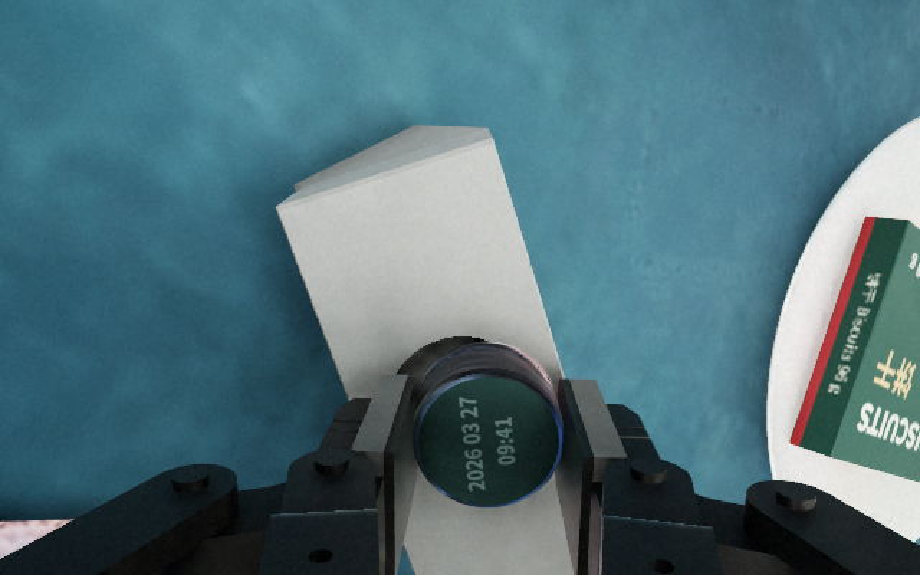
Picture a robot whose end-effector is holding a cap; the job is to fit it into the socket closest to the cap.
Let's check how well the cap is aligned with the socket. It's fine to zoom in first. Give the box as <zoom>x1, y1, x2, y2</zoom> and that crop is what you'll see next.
<zoom>350, 210, 690, 550</zoom>
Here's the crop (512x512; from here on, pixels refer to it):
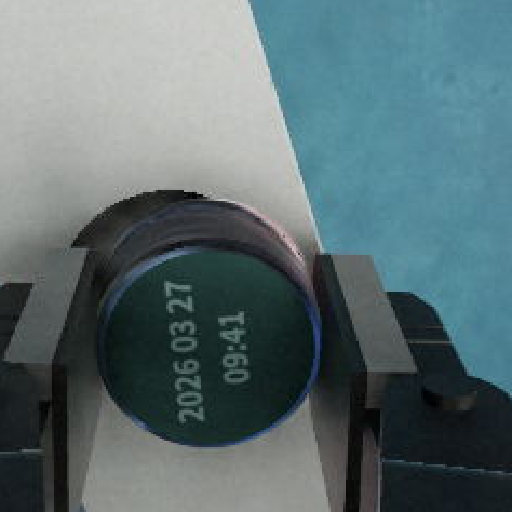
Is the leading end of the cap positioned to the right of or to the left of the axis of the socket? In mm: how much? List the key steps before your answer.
Leading end at (205, 297), socket at (169, 295)
Gap along the axis ≈ 1.2 mm
Pushed straight in, it lands at (205, 294)
Its miss has a component of 36.1 px to the right
Scale that way ≈ 7.38 px/mm
Offset = 36.1 / 7.38 = 4.9 mm
=> right, 4.9 mm
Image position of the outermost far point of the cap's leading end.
(209, 393)
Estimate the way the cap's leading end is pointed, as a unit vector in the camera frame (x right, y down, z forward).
[0.00, -0.27, 0.96]
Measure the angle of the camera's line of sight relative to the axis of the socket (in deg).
24°
